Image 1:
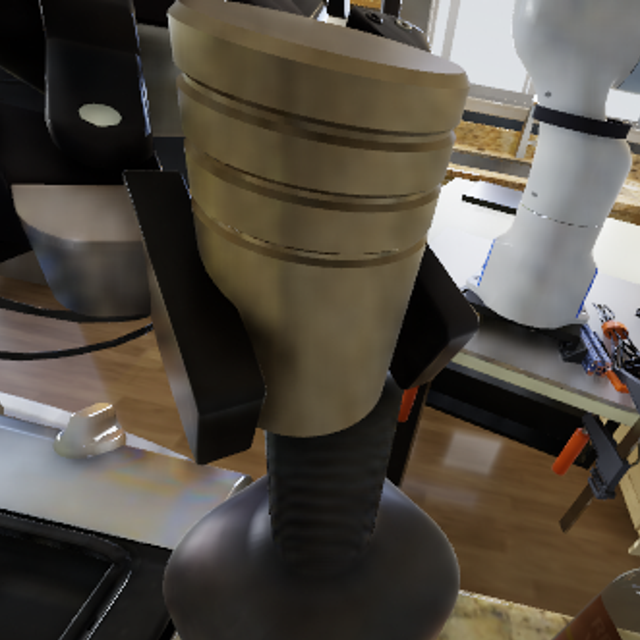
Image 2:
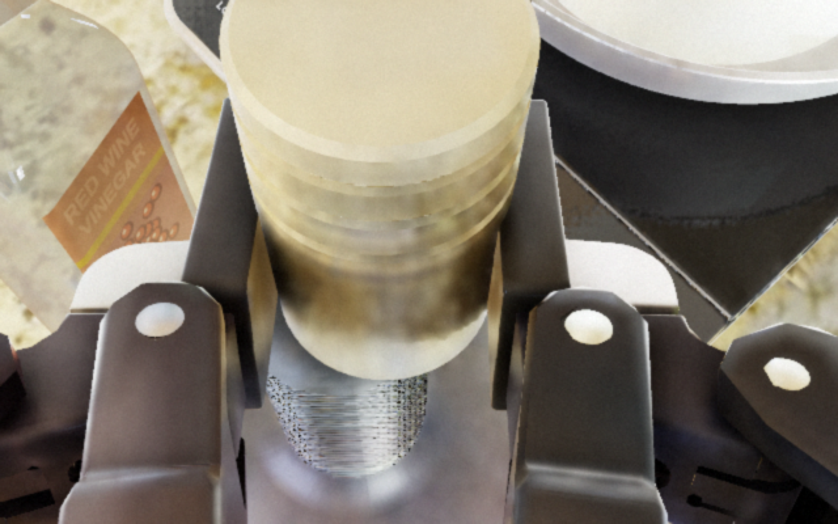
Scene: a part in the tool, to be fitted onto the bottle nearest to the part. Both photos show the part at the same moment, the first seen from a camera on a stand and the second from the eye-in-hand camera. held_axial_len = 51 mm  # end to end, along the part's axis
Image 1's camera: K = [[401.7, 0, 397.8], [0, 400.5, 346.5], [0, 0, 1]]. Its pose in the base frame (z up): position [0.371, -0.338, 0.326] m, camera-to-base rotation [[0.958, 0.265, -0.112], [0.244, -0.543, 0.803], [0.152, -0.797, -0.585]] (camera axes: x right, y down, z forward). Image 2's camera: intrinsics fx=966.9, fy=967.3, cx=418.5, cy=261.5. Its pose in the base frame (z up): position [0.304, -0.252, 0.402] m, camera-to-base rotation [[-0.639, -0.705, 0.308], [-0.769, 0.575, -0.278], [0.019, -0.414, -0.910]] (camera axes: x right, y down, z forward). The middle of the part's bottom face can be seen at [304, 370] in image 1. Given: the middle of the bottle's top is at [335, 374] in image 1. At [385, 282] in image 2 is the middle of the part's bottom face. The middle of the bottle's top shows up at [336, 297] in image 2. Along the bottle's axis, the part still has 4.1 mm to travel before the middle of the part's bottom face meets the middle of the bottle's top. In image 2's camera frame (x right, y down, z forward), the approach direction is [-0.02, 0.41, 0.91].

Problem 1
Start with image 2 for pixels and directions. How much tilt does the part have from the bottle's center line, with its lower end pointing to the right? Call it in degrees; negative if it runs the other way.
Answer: -1
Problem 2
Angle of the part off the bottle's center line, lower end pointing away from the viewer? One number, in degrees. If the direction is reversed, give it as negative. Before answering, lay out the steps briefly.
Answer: Lower end at [385, 282]
50 mm back along its center line: [380, 32]
If it were straight, that would be at [378, 74]
The difference has a component of 42.7 px away from the viewer
At about 8.58 px/mm, that's 42.7 / 8.58 = 5.0 mm
Its upper end leans asin(5.0 / 50) = 6° that way, so its lower end points toward the viewer
=> -6
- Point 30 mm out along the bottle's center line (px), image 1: [346, 233]
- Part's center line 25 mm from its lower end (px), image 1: [314, 252]
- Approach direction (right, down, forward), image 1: [-0.15, 0.80, 0.58]
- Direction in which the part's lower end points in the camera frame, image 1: [-0.21, 0.74, 0.64]
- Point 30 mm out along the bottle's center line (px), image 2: [321, 200]
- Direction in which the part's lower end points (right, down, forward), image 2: [-0.02, 0.50, 0.86]
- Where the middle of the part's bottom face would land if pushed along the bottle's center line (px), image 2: [385, 293]
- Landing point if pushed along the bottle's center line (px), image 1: [304, 386]
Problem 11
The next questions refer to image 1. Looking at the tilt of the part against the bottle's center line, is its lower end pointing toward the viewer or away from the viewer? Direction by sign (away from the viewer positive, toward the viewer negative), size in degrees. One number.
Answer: 5
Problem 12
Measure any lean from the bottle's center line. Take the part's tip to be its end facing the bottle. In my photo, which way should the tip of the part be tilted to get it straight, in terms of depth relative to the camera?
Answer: Toward the camera
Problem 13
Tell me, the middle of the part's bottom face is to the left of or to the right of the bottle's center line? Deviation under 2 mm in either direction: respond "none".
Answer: Left
